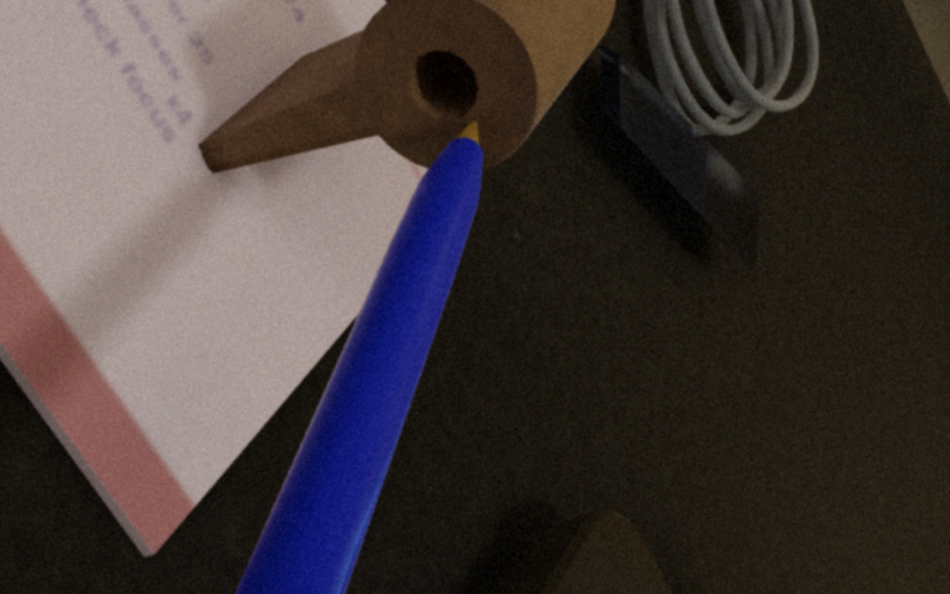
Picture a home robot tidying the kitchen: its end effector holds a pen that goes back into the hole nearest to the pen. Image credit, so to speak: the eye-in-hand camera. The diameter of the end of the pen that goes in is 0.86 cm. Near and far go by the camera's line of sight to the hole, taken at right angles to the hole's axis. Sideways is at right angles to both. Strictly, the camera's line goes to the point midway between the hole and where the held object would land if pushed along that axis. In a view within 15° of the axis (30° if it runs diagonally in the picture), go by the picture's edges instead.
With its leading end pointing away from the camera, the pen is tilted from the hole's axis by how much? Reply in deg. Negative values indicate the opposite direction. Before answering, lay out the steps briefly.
Leading end at [473, 124]
50 mm back along its center line: [405, 300]
If it were straight, that would be at [331, 295]
The difference has a component of 40.3 px closer to the camera
At about 6.33 px/mm, that's 40.3 / 6.33 = 6.4 mm
Its rear end leans asin(6.4 / 50) = 7° that way, so its leading end points farther from the camera
So: 7
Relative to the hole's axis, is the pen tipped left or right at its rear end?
right
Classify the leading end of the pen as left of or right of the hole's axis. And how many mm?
right, 7.4 mm
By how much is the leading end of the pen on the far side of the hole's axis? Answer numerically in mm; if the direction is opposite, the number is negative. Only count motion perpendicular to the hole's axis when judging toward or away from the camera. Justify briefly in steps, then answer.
Leading end at [473, 124], hole at [442, 85]
Gap along the axis ≈ 0.5 mm
Pushed straight in, it lands at [475, 123]
Its miss has a component of 6.7 px farther from the camera
Scale that way ≈ 5.87 px/mm
Offset = 6.7 / 5.87 = 1.1 mm
So: 1.1
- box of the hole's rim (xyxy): [408, 50, 477, 119]
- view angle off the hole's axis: 31 degrees
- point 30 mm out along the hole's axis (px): [359, 174]
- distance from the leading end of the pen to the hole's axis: 7.5 mm
